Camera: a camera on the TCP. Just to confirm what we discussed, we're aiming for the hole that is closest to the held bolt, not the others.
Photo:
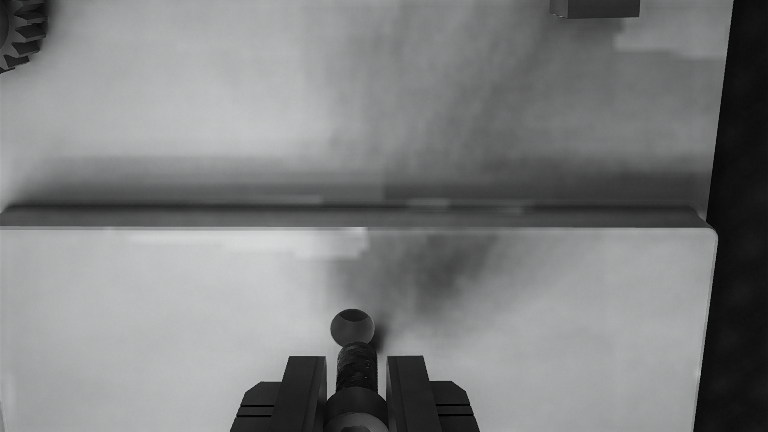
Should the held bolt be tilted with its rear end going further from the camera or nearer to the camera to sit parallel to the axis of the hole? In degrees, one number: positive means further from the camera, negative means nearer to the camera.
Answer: -4
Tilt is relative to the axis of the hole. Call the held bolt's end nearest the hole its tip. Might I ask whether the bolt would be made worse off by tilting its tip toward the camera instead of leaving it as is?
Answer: Yes
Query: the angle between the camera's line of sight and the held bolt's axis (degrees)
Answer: 32°
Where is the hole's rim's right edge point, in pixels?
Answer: (374, 330)
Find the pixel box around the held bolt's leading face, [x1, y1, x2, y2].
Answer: [337, 340, 377, 374]
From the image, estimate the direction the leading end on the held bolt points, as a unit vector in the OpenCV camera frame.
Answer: [-0.02, -0.37, 0.93]
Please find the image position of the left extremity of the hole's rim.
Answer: (330, 327)
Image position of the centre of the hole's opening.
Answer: (352, 329)
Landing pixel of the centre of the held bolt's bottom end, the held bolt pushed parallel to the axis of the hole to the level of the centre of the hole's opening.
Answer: (357, 353)
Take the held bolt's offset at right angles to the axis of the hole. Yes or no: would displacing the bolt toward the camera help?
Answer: Yes
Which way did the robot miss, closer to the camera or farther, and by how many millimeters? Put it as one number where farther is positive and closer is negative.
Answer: +5.5 mm
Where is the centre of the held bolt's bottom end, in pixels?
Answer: (357, 357)
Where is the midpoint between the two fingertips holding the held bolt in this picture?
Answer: (355, 420)
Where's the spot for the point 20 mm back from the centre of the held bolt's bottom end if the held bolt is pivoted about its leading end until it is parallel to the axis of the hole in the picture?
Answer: (354, 407)
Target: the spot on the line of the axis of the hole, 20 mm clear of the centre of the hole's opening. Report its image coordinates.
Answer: (348, 375)
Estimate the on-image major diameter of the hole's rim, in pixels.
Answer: 43 px
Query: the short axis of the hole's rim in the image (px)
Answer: 39 px
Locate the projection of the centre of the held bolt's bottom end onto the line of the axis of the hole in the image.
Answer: (352, 333)
